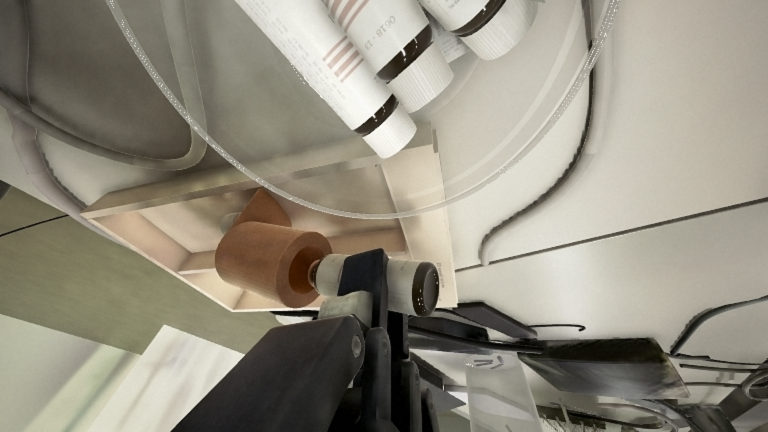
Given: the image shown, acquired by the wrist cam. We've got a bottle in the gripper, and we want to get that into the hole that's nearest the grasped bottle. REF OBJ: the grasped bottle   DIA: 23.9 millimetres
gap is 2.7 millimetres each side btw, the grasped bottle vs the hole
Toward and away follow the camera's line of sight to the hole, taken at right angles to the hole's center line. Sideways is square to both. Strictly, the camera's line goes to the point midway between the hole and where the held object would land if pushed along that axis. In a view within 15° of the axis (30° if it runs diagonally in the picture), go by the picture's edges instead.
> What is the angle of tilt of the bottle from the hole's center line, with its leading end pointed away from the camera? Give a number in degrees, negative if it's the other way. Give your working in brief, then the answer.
If it were straight, the bottle would be seen about 50° from end-on
It's seen about 44° from end-on
Its tail end leans 50 - 44 = 6° towards the camera, so its leading end points away from the camera
Final answer: 6

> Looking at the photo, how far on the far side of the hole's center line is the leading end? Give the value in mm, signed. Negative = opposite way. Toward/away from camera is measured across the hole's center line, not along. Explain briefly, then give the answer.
Leading end at (318, 273), hole at (308, 269)
Gap along the axis ≈ 7.6 mm
Pushed straight in, it lands at (309, 270)
Its miss has a component of 1.0 px away from the camera
Scale that way ≈ 1.15 px/mm
Offset = 1.0 / 1.15 = 0.9 mm
Final answer: 0.9

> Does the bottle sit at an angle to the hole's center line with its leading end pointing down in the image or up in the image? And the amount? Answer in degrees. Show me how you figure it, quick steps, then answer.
Leading end at (318, 273)
50 mm back along its center line: (392, 283)
If it were straight, that would be at (394, 294)
The difference has a component of 9.1 px up in the image
At about 2.14 px/mm, that's 9.1 / 2.14 = 4.3 mm
Its tail end leans asin(4.3 / 50) = 5° that way, so its leading end points down in the image
Final answer: Down, 5°
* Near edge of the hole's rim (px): (290, 264)
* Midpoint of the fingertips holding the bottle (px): (376, 270)
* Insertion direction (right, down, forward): [-0.88, -0.10, 0.47]
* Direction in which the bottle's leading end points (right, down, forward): [-0.85, 0.02, 0.53]
